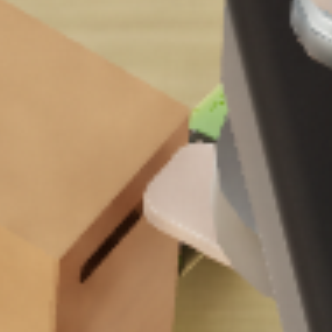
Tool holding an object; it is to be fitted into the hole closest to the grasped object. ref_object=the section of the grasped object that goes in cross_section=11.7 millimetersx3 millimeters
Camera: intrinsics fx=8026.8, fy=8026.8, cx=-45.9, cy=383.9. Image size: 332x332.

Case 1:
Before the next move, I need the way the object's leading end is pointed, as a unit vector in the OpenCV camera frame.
[-0.81, -0.49, 0.32]

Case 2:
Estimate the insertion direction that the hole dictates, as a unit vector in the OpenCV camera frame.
[-0.81, -0.49, 0.32]

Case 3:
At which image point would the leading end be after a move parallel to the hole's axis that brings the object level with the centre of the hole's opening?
(154, 168)

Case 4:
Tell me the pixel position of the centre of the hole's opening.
(112, 240)

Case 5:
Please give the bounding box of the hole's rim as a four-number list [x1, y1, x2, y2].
[79, 198, 145, 283]

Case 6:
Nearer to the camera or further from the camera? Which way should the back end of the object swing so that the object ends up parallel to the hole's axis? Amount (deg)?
0°

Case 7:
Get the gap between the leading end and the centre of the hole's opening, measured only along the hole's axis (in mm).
1.0 mm

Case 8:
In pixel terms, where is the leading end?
(162, 173)
